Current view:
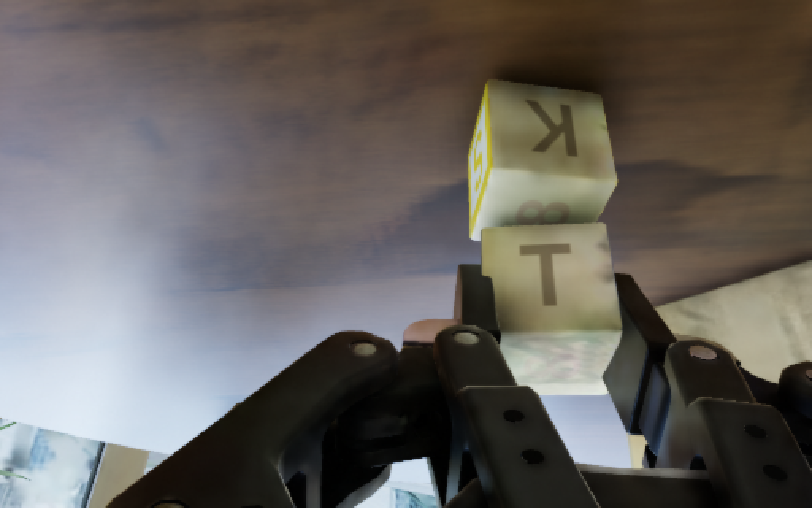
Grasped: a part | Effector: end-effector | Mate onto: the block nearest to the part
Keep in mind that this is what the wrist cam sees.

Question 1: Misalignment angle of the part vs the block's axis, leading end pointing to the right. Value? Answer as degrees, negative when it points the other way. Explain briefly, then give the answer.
Leading end at x=540, y=261
30 mm back along its center line: x=549, y=364
If it were straight, that would be at x=548, y=368
The difference has a component of 1.1 px to the right
At about 4.41 px/mm, that's 1.1 / 4.41 = 0.2 mm
Its rear end leans asin(0.2 / 30) = 0° that way
=> 0
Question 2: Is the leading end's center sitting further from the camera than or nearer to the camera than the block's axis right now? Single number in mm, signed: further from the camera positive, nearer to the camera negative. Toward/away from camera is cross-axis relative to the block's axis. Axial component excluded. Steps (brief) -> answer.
Leading end at x=540, y=261, block at x=539, y=214
Gap along the axis ≈ 2.7 mm
Pushed straight on, it lands at x=539, y=252
Its miss has a component of 38.4 px further from the camera
Scale that way ≈ 2.37 px/mm
Offset = 38.4 / 2.37 = 16.2 mm
=> 16.2
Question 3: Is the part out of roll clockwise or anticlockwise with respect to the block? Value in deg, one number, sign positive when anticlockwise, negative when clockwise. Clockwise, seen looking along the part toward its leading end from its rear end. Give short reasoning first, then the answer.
Across its leading end, its midline runs from x=481, y=263 to x=600, y=259
Matched to the block, that would run from x=482, y=255 to x=597, y=267
So it's rolled about 13° anticlockwise
=> 13
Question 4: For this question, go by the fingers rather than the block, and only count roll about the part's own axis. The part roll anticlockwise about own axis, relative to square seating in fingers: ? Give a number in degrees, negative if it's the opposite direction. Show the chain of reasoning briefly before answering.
Across its leading end, its midline runs from x=481, y=263 to x=600, y=259
Square in the fingers, that would run from x=482, y=257 to x=598, y=265
So it's rolled about 9° anticlockwise
=> 9
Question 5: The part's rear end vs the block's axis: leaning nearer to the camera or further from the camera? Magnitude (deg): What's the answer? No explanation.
Nearer, 4 degrees
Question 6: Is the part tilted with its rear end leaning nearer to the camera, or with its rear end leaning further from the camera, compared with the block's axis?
Nearer
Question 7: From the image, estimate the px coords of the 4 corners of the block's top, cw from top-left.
x=491, y=167, x=620, y=181, x=580, y=254, x=468, y=243
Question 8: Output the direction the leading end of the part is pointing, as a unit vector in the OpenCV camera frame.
[0.05, -0.78, 0.62]
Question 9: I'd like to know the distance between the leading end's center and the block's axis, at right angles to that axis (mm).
16.2 mm
